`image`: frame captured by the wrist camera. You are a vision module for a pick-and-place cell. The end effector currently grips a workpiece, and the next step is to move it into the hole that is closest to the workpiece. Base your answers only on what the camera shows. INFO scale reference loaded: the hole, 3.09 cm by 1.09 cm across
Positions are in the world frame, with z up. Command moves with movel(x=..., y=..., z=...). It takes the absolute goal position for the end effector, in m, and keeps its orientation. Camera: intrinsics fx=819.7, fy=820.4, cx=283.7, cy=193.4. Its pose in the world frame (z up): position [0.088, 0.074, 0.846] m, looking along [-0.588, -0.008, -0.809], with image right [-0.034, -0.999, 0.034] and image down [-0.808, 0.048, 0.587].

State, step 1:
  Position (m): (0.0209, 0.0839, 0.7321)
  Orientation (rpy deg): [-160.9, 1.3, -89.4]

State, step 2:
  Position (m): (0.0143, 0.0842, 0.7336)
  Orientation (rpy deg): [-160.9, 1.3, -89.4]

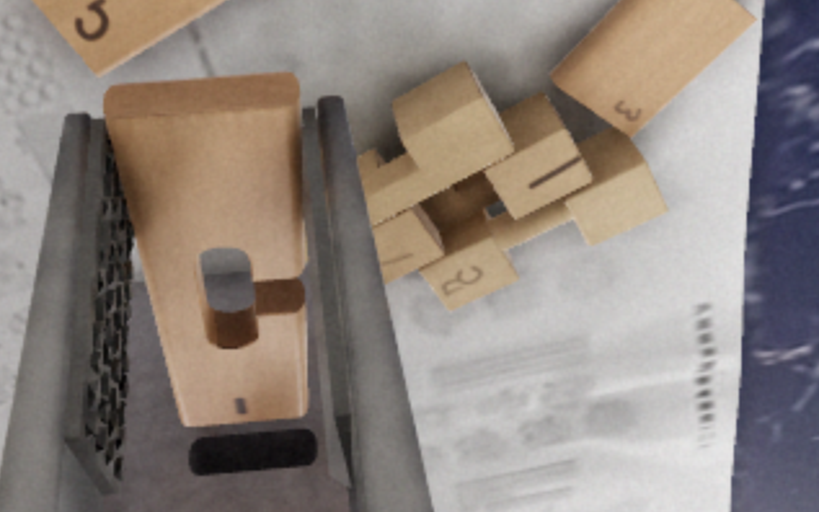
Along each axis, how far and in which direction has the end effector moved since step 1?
(-0.0066, 0.0003, 0.0015)

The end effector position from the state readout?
(0.0143, 0.0842, 0.7336)

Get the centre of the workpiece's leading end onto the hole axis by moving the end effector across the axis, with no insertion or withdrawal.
movel(x=0.0143, y=0.0841, z=0.7334)
